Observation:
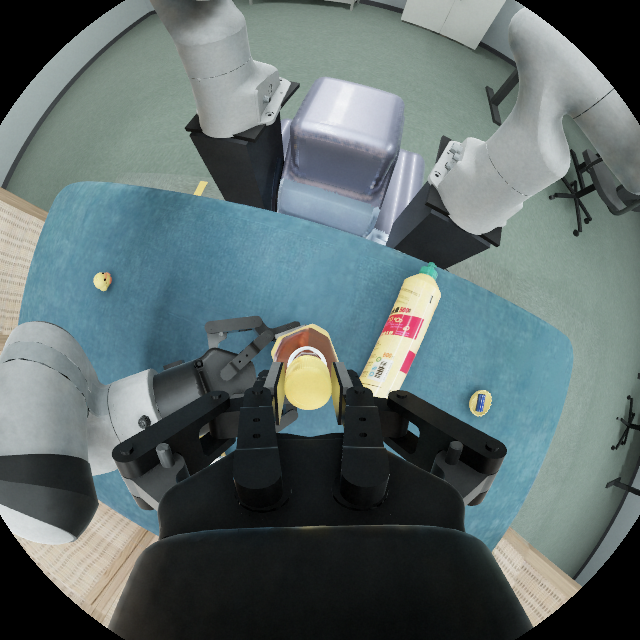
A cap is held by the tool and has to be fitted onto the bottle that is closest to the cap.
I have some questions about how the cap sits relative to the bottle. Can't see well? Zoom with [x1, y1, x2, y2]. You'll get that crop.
[250, 320, 350, 420]
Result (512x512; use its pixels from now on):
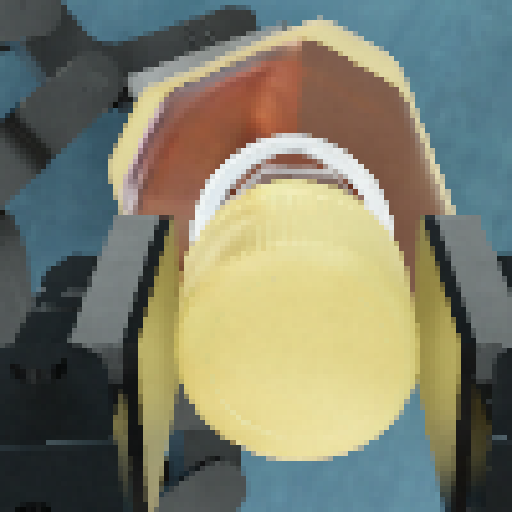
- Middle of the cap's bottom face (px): [299, 287]
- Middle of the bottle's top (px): [295, 261]
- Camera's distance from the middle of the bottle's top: 17.6 cm
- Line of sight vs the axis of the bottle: 8 degrees
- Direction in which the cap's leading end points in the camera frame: [-0.06, -0.21, 0.97]
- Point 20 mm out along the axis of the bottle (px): [298, 285]

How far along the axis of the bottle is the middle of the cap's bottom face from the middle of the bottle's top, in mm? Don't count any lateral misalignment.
Unclear from nearly end-on: roughly 0 to 14 mm. A look from the side would help.
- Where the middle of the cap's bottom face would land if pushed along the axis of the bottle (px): [298, 279]

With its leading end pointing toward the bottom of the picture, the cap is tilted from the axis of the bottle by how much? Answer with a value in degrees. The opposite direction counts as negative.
-15

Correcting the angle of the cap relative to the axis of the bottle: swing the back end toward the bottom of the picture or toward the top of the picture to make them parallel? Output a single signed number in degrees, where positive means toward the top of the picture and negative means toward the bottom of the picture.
15

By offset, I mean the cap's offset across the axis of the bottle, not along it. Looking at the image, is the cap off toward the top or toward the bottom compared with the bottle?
It's off toward the bottom of the image.

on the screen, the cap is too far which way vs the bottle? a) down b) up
a
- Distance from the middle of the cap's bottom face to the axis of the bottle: 2 mm
